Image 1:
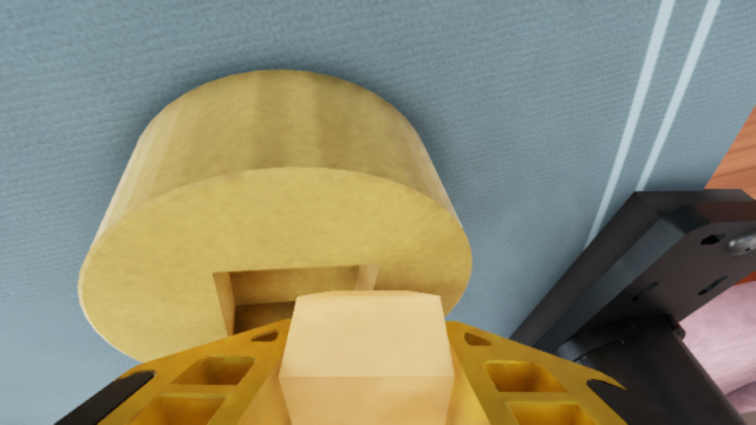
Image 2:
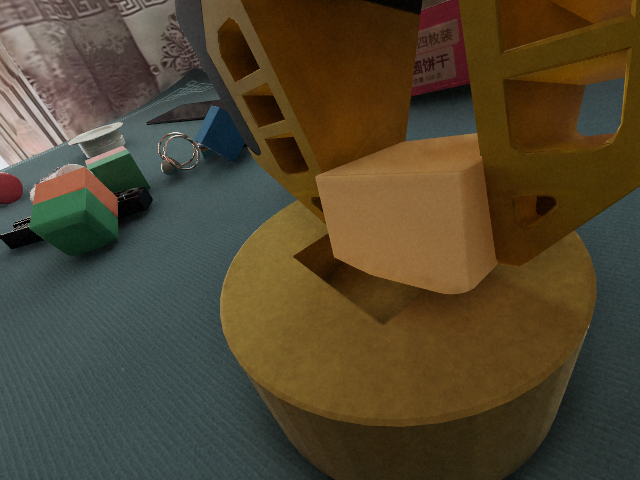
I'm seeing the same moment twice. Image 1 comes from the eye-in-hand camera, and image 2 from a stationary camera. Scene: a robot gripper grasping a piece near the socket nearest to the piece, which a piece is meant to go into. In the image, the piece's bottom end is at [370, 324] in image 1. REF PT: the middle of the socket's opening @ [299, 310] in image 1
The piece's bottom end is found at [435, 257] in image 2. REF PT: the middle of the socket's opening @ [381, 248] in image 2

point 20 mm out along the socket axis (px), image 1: [303, 390]
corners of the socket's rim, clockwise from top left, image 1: [211, 272], [380, 263], [359, 337], [231, 350]
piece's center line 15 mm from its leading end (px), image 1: [369, 378]
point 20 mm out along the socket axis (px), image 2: [371, 184]
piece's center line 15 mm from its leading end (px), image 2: [428, 194]
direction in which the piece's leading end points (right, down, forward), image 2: [0.22, 0.91, 0.35]
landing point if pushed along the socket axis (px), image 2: [436, 276]
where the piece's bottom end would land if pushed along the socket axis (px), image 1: [366, 304]
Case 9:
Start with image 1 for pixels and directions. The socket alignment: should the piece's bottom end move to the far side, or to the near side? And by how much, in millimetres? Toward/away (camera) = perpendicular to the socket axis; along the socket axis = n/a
2 mm to the near side
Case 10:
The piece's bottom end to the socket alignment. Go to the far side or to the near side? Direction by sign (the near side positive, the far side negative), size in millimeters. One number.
+2
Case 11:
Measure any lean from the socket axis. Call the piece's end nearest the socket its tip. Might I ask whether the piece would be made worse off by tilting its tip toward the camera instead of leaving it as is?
No
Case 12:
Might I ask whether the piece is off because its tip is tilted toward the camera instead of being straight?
No
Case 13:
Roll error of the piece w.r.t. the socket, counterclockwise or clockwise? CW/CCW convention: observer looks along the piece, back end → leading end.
counterclockwise
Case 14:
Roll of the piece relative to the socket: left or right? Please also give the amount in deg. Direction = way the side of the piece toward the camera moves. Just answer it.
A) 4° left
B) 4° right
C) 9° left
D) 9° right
C
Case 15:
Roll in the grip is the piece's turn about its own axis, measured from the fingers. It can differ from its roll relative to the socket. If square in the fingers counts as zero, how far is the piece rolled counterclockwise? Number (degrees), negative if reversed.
0
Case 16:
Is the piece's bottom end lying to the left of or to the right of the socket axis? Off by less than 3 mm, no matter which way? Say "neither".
right
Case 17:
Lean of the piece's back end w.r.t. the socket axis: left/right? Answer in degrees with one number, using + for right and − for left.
-11
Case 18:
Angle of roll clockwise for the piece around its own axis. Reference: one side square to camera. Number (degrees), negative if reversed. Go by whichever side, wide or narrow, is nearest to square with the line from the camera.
-2
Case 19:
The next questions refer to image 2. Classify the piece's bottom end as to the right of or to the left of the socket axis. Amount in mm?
13 mm right
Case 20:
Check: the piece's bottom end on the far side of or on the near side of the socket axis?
near side
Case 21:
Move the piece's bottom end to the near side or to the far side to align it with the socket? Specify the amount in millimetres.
12 mm to the far side
